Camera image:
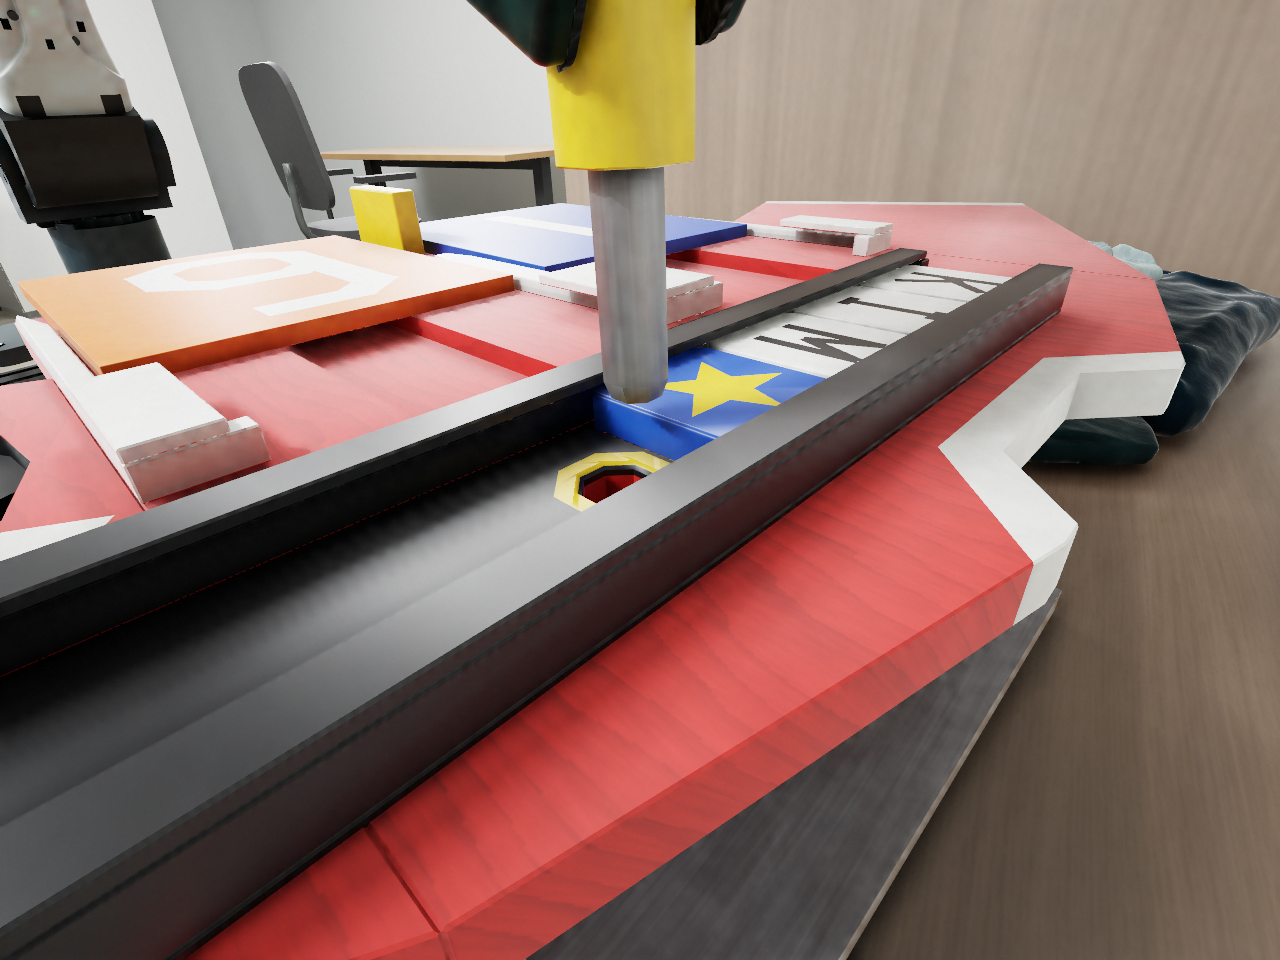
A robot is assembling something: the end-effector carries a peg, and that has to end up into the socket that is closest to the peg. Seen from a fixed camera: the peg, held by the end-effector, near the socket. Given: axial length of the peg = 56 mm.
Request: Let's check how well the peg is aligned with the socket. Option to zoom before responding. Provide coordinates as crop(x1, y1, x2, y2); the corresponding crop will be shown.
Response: crop(350, 170, 880, 700)
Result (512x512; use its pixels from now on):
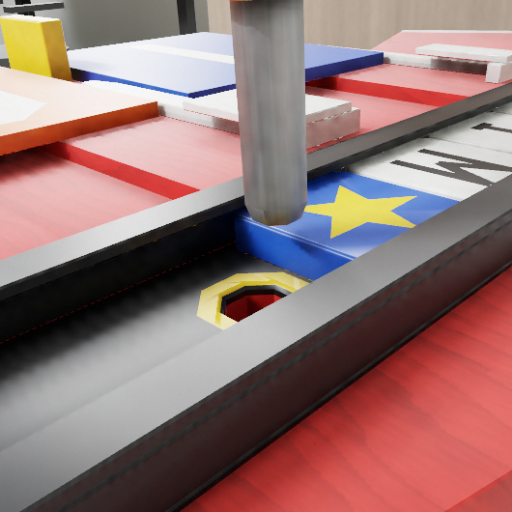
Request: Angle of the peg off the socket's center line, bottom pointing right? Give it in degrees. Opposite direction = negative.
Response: 1
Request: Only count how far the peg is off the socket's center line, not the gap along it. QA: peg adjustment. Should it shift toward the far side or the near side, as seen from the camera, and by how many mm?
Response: Near side, 5.7 mm
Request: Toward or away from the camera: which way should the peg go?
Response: Toward the camera
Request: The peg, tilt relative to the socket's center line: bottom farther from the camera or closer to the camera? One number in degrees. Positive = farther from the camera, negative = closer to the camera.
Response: 1
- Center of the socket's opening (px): [259, 300]
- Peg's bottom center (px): [277, 216]
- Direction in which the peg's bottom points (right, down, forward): [0.04, 0.85, 0.52]
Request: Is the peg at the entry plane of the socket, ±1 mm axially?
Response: No
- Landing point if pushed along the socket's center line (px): [279, 281]
